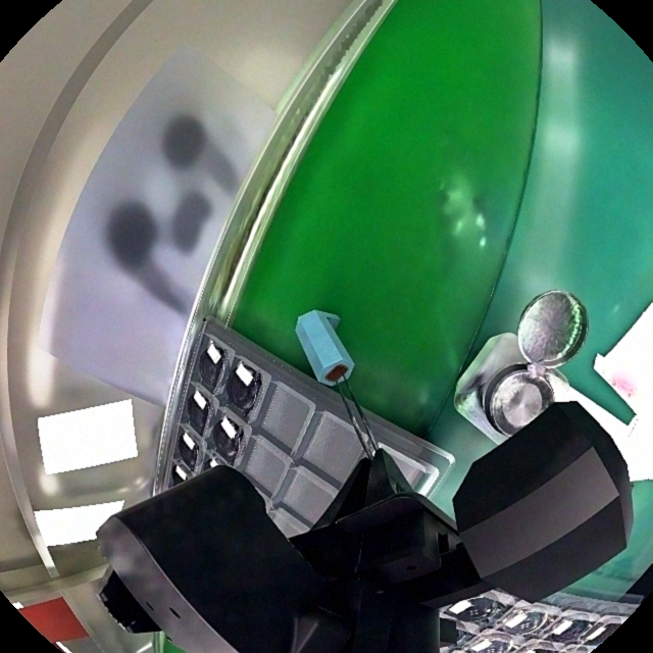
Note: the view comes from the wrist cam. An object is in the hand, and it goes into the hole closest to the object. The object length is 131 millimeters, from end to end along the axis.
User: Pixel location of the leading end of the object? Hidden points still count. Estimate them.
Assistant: [336, 371]
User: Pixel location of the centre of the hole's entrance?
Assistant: [336, 373]
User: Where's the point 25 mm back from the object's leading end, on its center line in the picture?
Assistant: [350, 401]
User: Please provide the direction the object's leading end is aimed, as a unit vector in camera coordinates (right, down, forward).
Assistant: [-0.33, -0.69, 0.65]
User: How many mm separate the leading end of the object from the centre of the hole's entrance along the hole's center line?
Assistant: 1 mm
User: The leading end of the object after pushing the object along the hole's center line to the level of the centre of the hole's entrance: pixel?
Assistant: [335, 369]
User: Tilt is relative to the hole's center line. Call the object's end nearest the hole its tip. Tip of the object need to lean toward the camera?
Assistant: No
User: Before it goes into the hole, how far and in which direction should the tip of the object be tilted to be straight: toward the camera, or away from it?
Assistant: 5° away from the camera
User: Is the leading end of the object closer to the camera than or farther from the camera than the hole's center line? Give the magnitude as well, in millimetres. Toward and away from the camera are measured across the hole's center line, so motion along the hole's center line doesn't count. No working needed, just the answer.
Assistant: 4 mm closer
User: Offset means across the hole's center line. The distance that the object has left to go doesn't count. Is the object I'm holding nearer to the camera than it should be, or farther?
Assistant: It's nearer than it should be.
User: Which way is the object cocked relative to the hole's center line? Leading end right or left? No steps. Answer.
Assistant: right
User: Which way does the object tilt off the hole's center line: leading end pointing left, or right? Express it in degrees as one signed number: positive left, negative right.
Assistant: -3
